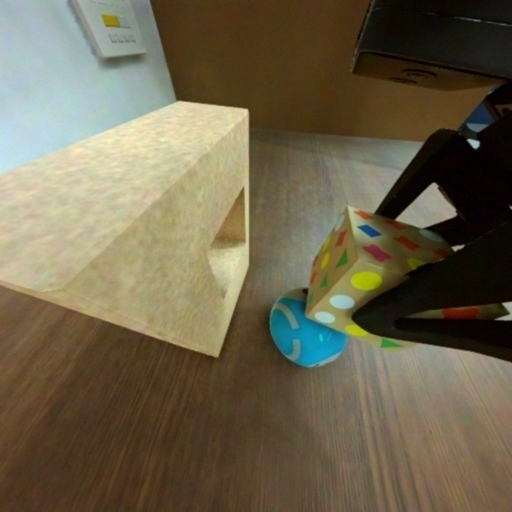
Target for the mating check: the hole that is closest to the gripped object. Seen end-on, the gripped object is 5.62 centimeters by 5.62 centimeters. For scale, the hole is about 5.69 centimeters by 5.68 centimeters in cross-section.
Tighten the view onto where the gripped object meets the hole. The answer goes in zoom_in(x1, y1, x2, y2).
zoom_in(200, 100, 490, 390)
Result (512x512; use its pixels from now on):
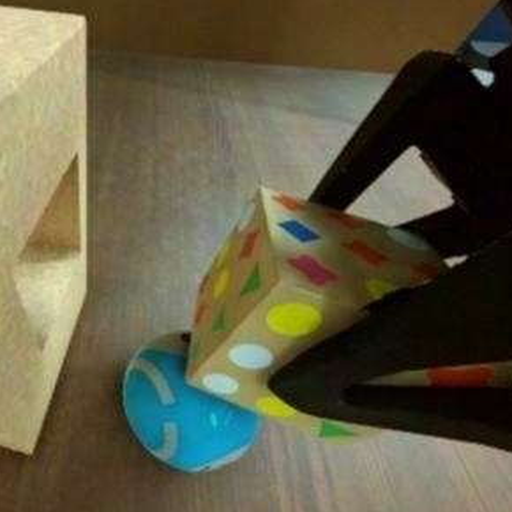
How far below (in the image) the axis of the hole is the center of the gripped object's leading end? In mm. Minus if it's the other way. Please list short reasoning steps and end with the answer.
Leading end at (220, 283), hole at (58, 258)
Gap along the axis ≈ 61.0 mm
Pushed straight in, it lands at (62, 249)
Its miss has a component of 9.8 px up in the image
Scale that way ≈ 2.58 px/mm
Offset = 9.8 / 2.58 = 3.8 mm
Answer: -3.8
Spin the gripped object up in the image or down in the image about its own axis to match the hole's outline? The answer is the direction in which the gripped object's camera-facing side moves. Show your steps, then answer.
Across its leading end, its midline runs from (191, 326) to (264, 220)
Matched to the hole, that would run from (192, 316) to (265, 231)
So it's rolled about 11° up in the image
Answer: down
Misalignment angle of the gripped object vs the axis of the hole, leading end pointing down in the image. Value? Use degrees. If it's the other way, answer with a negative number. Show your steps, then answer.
Leading end at (220, 283)
30 mm back along its center line: (304, 313)
If it were straight, that would be at (306, 302)
The difference has a component of 11.8 px down in the image
At about 2.83 px/mm, that's 11.8 / 2.83 = 4.2 mm
Its back end leans asin(4.2 / 30) = 8° that way, so its leading end points up in the image
Answer: -8
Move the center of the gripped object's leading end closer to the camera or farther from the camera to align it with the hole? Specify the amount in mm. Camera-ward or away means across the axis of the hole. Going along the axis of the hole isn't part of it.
Unclear from this view: probably between 12.0 mm closer and 1.0 mm closer. A closer look or another angle would help.
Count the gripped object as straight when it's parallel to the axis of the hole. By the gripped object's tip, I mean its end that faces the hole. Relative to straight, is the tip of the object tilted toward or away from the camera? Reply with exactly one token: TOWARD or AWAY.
AWAY
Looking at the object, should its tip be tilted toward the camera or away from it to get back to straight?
toward
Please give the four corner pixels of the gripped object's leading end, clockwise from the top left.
(258, 184), (274, 279), (183, 383), (196, 285)
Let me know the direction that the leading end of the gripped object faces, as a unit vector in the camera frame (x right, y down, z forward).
[-0.93, -0.35, 0.14]
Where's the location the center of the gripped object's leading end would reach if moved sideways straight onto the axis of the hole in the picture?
(221, 294)
